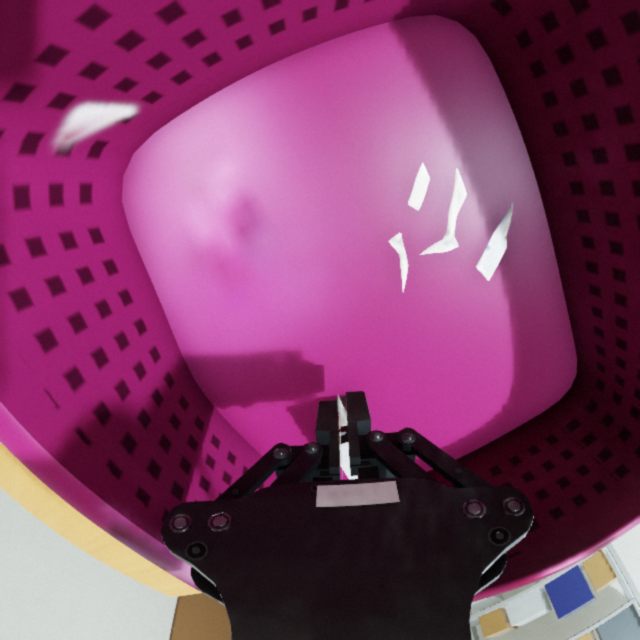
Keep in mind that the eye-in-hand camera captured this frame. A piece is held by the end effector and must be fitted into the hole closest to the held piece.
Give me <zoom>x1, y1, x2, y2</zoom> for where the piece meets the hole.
<zoom>280, 370, 380, 470</zoom>
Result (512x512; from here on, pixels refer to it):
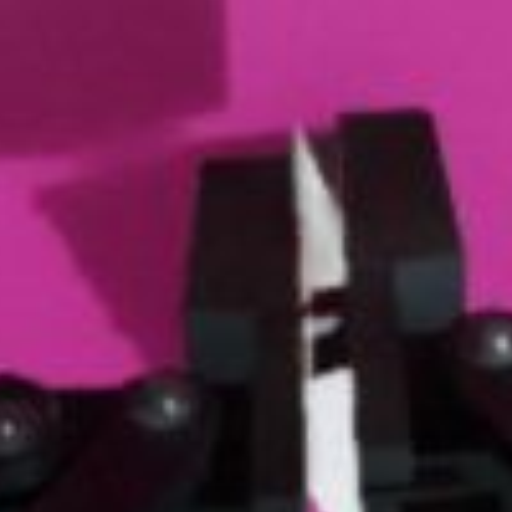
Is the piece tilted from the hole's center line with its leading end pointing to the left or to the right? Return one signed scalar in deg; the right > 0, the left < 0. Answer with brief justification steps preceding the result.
Leading end at x=325, y=287
10 mm back along its center line: x=308, y=186
If it were straight, that would be at x=278, y=201
The difference has a component of 34.3 px to the right
At about 13.17 px/mm, that's 34.3 / 13.17 = 2.6 mm
Its tail end leans asin(2.6 / 10) = 15° that way, so its leading end points to the left
So: -15
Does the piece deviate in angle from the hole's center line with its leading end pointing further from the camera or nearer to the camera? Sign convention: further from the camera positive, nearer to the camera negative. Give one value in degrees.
-1
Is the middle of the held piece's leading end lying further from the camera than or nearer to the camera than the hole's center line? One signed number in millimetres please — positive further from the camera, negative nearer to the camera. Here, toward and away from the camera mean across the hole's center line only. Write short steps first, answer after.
Leading end at x=325, y=287, hole at x=311, y=328
Gap along the axis ≈ 5.1 mm
Pushed straight in, it lands at x=348, y=328
Its miss has a component of 18.2 px nearer to the camera
Scale that way ≈ 8.11 px/mm
Offset = 18.2 / 8.11 = 2.2 mm
So: -2.2
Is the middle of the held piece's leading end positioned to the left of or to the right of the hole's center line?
right
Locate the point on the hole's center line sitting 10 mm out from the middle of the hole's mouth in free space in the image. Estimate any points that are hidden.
x=264, y=247
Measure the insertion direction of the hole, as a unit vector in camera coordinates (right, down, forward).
[0.40, 0.83, 0.38]
